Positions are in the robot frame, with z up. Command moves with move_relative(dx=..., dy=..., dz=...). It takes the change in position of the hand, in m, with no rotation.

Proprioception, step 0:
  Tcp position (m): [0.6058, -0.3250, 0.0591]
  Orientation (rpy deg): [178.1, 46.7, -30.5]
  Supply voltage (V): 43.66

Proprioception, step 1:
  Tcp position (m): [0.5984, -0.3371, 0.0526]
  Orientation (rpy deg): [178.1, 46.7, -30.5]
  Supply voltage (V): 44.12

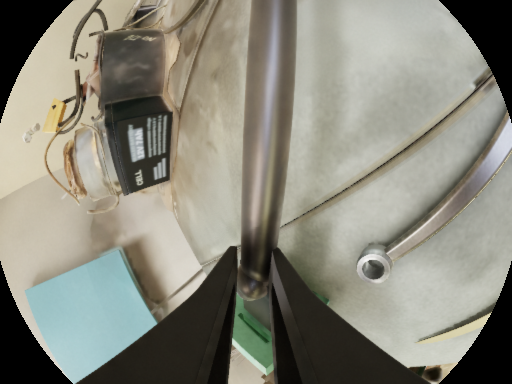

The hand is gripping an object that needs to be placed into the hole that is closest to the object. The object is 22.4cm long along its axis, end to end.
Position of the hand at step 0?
[0.6058, -0.3250, 0.0591]

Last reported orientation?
[178.1, 46.7, -30.5]
